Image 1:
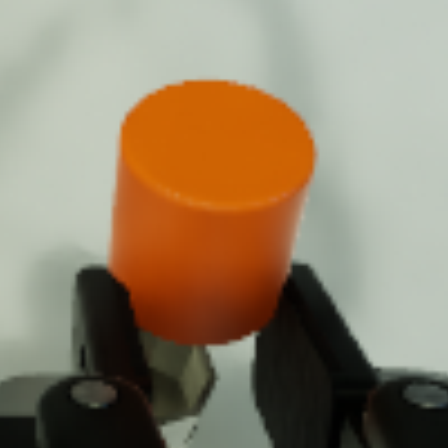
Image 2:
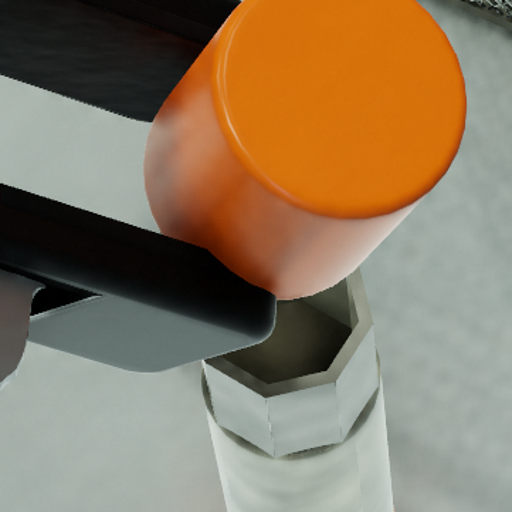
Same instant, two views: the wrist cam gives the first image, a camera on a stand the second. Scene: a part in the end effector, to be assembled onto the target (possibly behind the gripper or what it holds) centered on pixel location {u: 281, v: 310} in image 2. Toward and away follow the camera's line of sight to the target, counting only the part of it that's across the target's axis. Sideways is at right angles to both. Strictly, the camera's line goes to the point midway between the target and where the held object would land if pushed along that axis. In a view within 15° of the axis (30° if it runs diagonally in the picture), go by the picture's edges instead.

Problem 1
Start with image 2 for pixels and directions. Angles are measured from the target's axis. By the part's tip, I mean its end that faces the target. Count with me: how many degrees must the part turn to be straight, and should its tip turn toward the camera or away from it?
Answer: 3.3 degrees, toward the camera.

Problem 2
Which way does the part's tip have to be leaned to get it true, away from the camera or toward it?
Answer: Toward

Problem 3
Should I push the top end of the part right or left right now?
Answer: Left

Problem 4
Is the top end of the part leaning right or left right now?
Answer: Right
